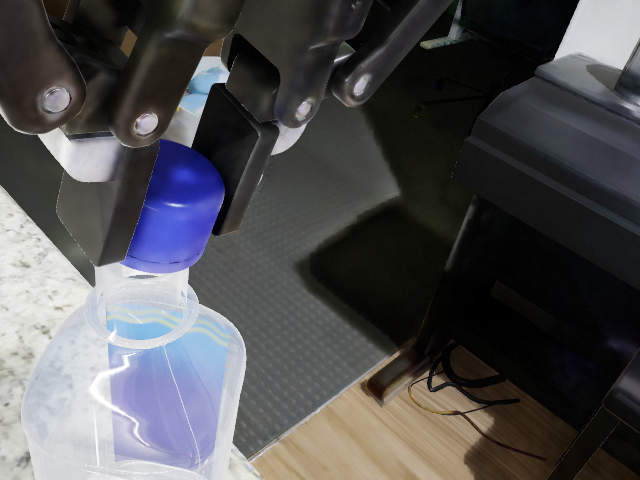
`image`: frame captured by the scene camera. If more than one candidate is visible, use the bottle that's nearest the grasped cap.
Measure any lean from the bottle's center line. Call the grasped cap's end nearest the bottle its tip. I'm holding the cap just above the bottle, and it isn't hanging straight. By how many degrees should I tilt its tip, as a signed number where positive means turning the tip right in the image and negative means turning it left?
12°

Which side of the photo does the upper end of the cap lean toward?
The right.

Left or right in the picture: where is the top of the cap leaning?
Right

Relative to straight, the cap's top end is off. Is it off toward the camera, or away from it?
toward

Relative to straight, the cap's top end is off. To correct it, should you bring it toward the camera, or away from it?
away

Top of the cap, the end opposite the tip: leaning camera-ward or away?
Camera-ward

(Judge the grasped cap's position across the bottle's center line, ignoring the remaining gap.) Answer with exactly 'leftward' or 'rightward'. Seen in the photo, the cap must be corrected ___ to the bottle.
leftward

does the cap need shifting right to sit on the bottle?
no

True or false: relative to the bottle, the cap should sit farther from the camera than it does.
False
